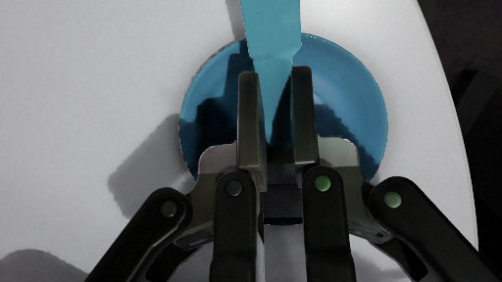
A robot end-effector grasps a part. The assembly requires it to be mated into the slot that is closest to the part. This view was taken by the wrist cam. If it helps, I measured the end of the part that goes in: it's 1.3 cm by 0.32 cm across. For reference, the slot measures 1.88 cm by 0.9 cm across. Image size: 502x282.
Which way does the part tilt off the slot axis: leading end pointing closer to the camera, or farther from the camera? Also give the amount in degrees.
farther, 4°
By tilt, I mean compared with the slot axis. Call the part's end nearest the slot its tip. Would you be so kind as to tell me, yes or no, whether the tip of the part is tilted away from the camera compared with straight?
Yes
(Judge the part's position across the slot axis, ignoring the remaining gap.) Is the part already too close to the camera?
No
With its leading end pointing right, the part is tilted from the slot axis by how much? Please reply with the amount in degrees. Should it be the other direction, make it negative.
0
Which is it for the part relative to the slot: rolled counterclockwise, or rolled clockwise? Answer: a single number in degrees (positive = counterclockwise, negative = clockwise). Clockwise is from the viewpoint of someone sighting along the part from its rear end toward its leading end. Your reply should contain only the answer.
-1
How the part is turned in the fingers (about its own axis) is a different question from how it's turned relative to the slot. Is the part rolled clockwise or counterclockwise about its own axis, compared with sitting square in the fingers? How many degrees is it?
clockwise, 3°
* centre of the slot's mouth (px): (282, 155)
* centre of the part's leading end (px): (282, 146)
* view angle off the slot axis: 36°
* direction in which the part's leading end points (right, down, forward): [0.13, 0.55, 0.82]
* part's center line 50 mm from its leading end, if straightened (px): (271, 58)
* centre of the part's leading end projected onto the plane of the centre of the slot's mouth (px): (283, 149)
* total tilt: 4°
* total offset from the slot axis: 3 mm
